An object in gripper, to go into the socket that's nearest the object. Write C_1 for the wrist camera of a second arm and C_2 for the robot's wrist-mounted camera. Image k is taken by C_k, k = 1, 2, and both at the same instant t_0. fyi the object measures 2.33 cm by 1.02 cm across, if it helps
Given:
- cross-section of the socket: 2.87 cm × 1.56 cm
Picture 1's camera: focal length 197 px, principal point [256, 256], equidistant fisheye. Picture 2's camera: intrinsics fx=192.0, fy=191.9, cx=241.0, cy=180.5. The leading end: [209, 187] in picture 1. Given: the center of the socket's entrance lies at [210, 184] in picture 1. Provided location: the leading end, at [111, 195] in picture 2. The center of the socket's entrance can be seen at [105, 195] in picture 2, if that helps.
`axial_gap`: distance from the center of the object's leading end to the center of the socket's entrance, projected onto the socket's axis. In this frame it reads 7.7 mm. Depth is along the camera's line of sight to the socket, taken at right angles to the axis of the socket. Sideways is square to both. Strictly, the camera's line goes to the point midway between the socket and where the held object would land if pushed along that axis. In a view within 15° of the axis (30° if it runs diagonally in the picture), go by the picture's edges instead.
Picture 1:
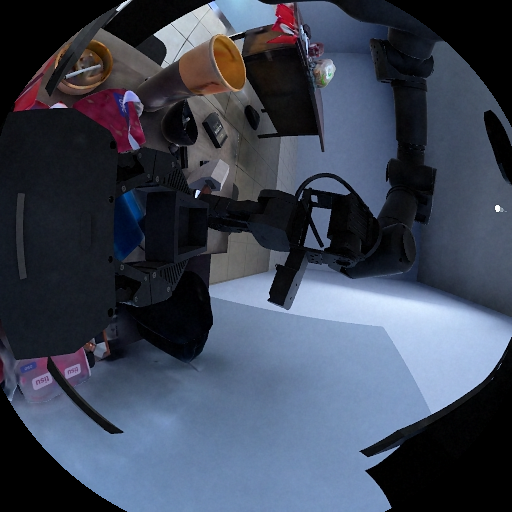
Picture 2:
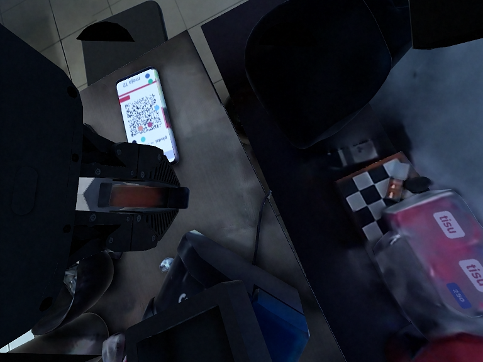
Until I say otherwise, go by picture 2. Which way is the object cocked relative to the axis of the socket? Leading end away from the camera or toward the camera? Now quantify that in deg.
7 deg toward
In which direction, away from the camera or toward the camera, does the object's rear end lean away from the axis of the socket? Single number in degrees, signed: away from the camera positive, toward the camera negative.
7
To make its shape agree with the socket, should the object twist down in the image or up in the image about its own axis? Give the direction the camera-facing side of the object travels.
Down
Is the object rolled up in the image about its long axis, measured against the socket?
Yes
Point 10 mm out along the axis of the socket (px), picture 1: [208, 188]
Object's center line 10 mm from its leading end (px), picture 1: [206, 191]
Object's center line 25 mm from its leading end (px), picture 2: [135, 196]
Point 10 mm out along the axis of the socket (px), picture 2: [113, 195]
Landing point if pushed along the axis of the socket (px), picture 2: [105, 195]
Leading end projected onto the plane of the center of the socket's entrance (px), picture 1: [210, 184]
